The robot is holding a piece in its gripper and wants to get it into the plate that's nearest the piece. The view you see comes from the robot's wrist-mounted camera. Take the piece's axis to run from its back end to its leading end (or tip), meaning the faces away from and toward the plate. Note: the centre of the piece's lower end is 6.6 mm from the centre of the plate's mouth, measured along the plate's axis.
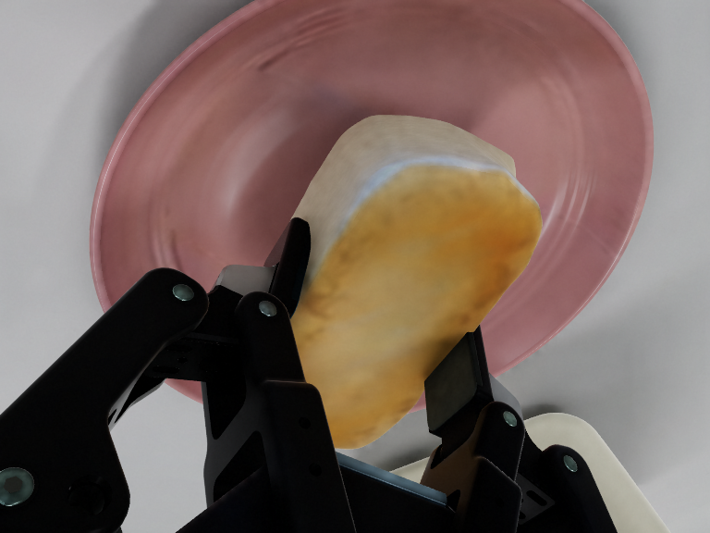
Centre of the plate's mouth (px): [392, 262]
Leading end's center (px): [358, 259]
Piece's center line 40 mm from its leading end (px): [391, 339]
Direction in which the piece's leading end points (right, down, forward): [-0.22, -0.57, 0.79]
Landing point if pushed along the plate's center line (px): [354, 247]
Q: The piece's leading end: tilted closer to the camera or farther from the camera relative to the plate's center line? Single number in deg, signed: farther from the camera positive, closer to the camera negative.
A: 6
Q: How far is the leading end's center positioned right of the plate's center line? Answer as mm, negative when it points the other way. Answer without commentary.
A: -11
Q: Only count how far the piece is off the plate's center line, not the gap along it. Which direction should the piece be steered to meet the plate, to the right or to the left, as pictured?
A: It should be steered to the right.
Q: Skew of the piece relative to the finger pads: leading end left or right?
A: Left
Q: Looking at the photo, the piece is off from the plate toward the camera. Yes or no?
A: Yes
